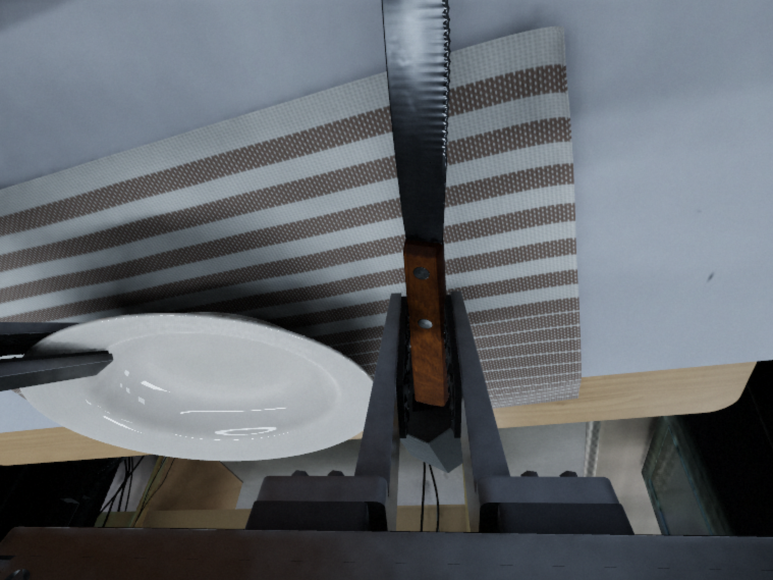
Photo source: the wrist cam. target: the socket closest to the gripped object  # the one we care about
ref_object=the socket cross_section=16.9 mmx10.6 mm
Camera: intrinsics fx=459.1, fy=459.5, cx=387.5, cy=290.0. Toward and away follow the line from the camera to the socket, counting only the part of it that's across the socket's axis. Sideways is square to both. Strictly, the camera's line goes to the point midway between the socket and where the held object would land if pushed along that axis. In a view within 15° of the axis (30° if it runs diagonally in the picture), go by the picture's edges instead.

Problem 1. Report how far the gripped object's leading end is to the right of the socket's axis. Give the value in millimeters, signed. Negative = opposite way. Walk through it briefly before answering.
Leading end at (432, 397), socket at (428, 400)
Gap along the axis ≈ 5.0 mm
Pushed straight in, it lands at (435, 402)
Its miss has a component of 5.6 px right
Scale that way ≈ 2.0 px/mm
Offset = 5.6 / 2.0 = 2.8 mm
Answer: 2.8
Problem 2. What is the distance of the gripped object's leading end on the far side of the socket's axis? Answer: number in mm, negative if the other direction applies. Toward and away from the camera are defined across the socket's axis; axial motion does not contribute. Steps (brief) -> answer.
Leading end at (432, 397), socket at (428, 400)
Gap along the axis ≈ 5.0 mm
Pushed straight in, it lands at (435, 402)
Its miss has a component of 5.8 px to the near side
Scale that way ≈ 1.69 px/mm
Offset = 5.8 / 1.69 = 3.4 mm
Answer: -3.4
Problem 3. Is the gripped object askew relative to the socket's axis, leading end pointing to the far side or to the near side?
Far side
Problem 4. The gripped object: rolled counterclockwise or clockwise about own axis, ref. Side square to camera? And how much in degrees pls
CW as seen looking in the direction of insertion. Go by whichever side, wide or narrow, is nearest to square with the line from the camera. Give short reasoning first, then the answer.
Across its leading end, its midline runs from (417, 394) to (448, 399)
Square to the camera, that would run from (417, 397) to (448, 396)
So it's rolled about 14° clockwise
Answer: 14 degrees clockwise
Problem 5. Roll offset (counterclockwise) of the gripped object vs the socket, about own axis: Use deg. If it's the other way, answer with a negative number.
-12
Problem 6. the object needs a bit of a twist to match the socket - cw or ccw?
ccw
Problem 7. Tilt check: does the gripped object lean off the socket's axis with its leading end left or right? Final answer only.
Left
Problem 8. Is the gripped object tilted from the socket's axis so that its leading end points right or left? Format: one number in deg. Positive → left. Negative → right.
14
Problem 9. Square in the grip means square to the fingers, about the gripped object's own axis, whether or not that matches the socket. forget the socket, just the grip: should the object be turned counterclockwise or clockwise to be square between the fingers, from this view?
counterclockwise
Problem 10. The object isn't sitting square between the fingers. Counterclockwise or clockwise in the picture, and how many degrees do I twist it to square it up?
Counterclockwise, 13°
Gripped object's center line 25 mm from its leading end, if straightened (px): (416, 368)
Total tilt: 16 degrees
